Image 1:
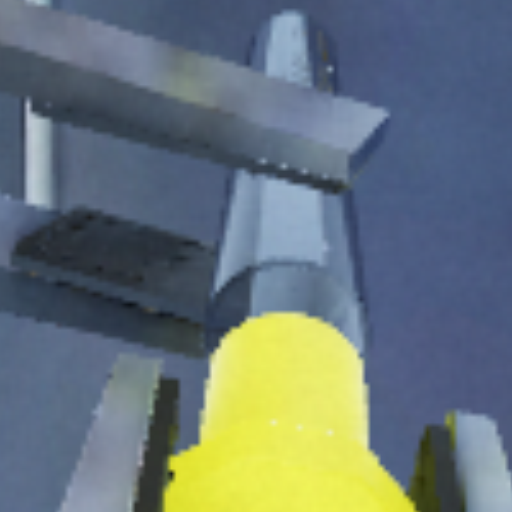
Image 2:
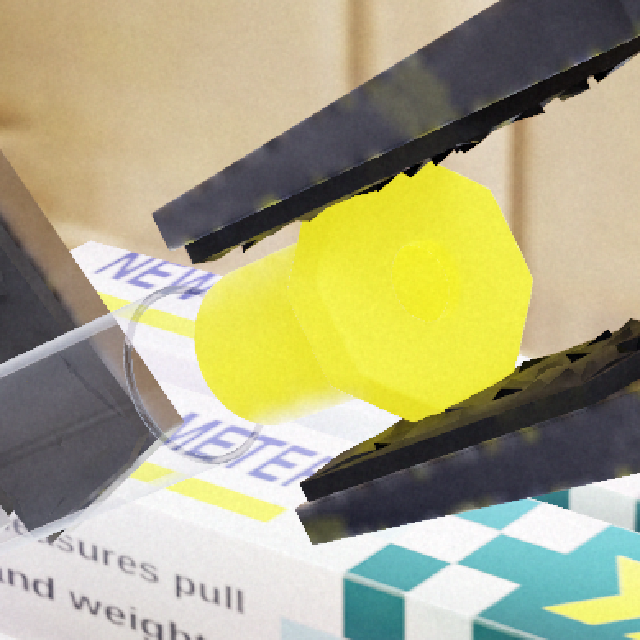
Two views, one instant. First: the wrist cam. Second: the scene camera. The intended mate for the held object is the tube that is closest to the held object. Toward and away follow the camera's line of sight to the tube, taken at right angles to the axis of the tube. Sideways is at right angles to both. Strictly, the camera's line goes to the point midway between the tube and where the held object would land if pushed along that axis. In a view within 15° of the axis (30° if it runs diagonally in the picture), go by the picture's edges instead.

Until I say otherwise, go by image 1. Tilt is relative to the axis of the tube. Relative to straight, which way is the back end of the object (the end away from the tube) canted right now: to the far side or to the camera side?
Far side
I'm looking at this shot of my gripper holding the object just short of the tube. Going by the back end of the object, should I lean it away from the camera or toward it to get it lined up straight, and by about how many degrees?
Toward the camera, 9°
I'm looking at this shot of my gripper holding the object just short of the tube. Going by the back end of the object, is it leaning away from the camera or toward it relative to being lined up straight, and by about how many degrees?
Away from the camera, 9°
